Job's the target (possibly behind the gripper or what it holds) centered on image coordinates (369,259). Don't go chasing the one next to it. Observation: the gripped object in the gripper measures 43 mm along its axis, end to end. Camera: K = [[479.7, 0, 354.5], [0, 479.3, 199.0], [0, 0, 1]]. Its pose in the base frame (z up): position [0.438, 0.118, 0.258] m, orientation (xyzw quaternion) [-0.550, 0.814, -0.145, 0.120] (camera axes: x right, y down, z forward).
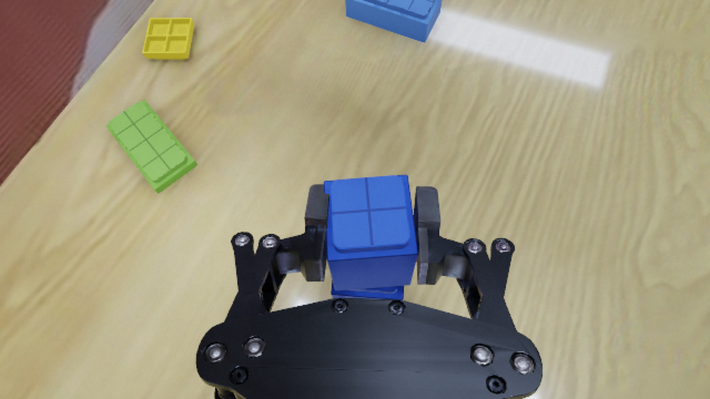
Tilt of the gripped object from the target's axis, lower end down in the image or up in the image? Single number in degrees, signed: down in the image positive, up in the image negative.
4

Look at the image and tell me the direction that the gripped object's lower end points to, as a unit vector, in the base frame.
[-0.07, 0.03, -1.00]

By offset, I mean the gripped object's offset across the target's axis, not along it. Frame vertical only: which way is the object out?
Toward the top

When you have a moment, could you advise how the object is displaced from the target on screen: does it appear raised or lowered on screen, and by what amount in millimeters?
Raised, 2 mm

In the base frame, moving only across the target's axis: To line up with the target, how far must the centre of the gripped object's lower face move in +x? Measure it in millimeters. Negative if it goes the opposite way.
-2

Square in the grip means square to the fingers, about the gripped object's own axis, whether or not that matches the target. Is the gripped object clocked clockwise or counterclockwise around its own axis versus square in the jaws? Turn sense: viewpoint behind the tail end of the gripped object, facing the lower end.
counterclockwise

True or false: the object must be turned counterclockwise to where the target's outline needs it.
False

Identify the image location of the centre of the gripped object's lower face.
(369, 252)

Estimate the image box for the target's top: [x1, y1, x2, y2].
[335, 227, 402, 292]

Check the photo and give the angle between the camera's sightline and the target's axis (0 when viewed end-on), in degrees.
14 degrees

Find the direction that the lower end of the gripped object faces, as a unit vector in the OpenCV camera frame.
[0.03, 0.43, 0.90]

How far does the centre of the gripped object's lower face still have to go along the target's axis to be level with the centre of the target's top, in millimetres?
Hard to tell from nearly end-on: roughly 0 to 20 mm. A look from the side would settle it.

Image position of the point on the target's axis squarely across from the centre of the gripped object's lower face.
(369, 257)

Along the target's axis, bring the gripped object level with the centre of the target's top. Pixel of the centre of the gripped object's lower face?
(369, 253)
